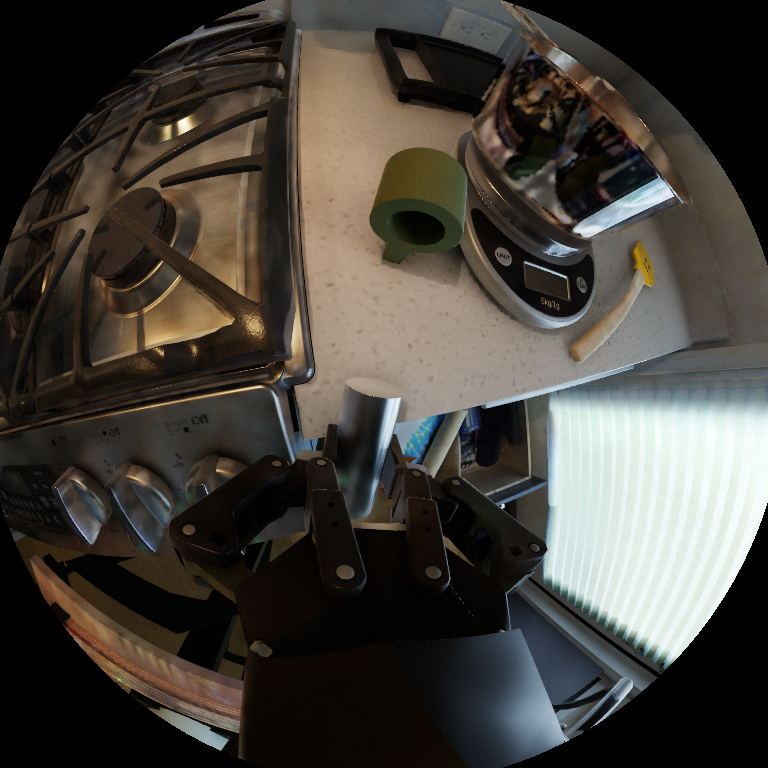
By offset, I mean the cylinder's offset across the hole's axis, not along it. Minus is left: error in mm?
-5.2 mm
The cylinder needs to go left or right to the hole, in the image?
Right
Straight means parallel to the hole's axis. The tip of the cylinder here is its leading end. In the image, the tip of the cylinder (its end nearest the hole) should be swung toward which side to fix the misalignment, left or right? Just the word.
left
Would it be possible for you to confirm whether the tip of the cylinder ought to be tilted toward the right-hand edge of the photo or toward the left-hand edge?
It ought to be tilted toward the left-hand edge.
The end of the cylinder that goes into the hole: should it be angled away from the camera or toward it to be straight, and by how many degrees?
Away from the camera, 19°
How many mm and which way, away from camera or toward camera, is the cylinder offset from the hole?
14.6 mm away from the camera.
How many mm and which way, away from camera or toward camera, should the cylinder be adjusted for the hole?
14.6 mm toward the camera.
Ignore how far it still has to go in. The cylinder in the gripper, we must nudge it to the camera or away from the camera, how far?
To the camera, 14.6 mm.
